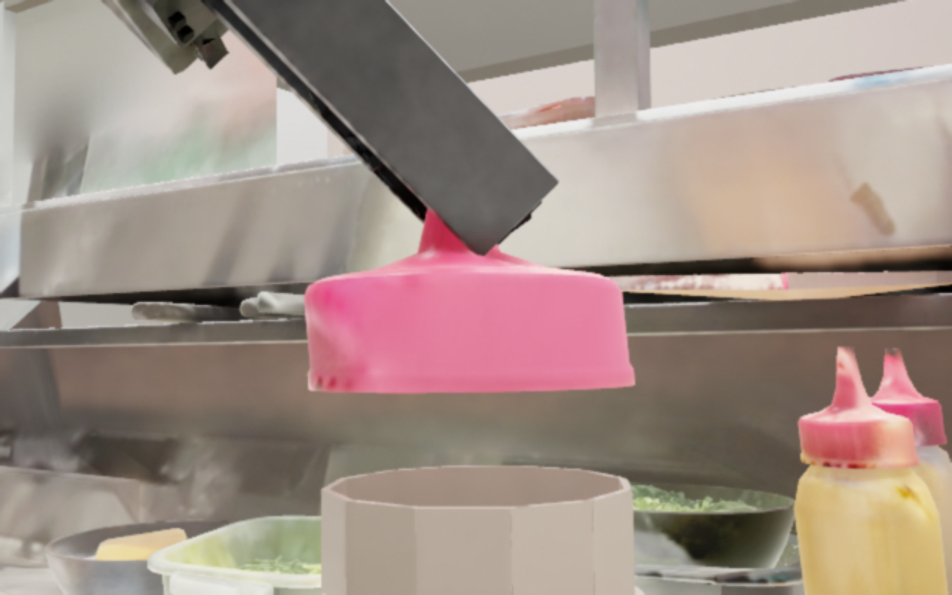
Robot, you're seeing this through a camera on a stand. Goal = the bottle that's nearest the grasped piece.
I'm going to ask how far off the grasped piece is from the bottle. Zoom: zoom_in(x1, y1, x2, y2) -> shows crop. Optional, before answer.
zoom_in(250, 45, 800, 595)
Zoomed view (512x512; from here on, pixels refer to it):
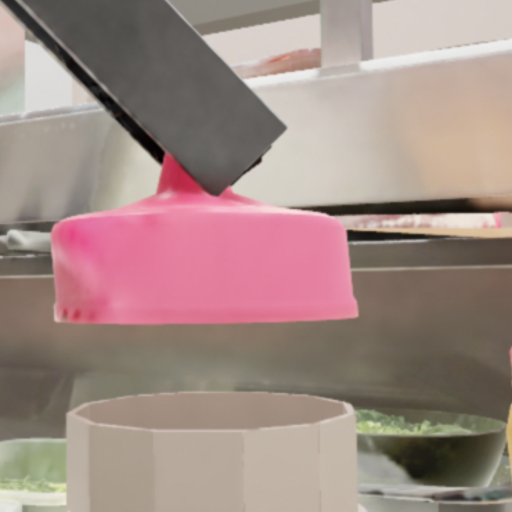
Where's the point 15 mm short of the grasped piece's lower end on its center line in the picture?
(205, 244)
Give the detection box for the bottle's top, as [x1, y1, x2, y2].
[68, 391, 355, 431]
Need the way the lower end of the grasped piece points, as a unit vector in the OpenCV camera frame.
[0.02, 1.00, -0.06]
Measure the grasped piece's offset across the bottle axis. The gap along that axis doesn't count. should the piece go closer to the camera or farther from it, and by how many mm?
closer to the camera, 9.9 mm
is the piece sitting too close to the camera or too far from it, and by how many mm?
too far from the camera, 9.9 mm
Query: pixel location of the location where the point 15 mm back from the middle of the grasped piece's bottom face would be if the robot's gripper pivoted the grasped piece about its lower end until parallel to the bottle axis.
(205, 244)
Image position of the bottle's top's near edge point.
(212, 431)
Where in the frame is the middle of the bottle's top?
(212, 408)
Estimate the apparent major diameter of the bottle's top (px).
287 px
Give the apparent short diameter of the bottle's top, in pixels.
40 px
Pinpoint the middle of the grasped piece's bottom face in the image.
(206, 317)
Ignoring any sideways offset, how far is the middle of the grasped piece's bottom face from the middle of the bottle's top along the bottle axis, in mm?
16.8 mm
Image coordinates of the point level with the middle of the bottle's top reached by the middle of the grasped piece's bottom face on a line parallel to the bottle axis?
(207, 401)
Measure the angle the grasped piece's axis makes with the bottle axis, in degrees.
0°
